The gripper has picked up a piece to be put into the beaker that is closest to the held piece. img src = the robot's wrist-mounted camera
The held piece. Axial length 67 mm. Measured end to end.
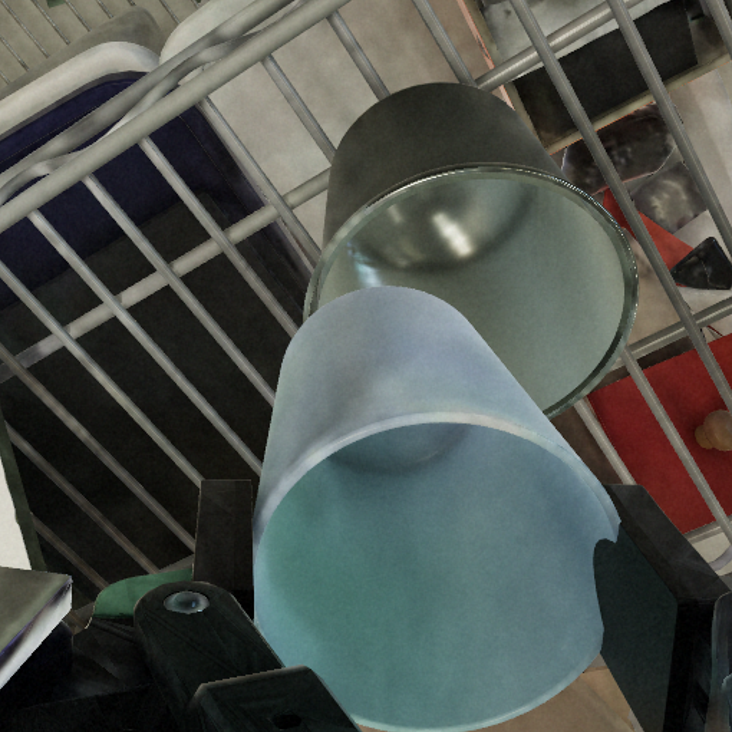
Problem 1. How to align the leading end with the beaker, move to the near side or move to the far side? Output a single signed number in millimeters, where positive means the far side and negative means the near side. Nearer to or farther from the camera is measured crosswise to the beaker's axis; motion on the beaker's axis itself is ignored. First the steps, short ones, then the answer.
Leading end at [383, 382], beaker at [469, 318]
Gap along the axis ≈ 40.8 mm
Pushed straight in, it lands at [366, 270]
Its miss has a component of 69.4 px to the near side
Scale that way ≈ 3.76 px/mm
Offset = 69.4 / 3.76 = 18.5 mm
Answer: 18.5
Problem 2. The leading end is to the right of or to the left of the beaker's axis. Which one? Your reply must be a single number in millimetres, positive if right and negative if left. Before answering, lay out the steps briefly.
Leading end at [383, 382], beaker at [469, 318]
Gap along the axis ≈ 40.8 mm
Pushed straight in, it lands at [366, 270]
Its miss has a component of 90.5 px left
Scale that way ≈ 4.58 px/mm
Offset = 90.5 / 4.58 = 19.8 mm
Answer: -19.8
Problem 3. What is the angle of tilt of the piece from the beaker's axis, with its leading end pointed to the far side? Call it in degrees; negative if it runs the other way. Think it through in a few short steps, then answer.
If it were straight, the piece would be seen about 37° from end-on
It's seen about 25° from end-on
Its back end leans 37 - 25 = 12° to the near side, so its leading end points to the far side
Answer: 12
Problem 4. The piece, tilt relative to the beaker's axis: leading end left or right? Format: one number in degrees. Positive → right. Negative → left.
-3
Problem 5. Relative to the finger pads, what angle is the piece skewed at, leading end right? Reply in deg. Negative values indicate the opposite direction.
0
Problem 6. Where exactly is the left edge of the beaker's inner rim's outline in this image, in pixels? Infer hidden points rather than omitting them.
[313, 352]
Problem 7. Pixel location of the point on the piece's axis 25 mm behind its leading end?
[398, 441]
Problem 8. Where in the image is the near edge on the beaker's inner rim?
[443, 178]
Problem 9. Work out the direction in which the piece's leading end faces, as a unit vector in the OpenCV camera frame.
[0.03, -0.42, 0.91]
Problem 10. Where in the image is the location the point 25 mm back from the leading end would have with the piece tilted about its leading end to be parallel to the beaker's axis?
[396, 468]
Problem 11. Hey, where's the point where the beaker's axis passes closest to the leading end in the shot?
[500, 433]
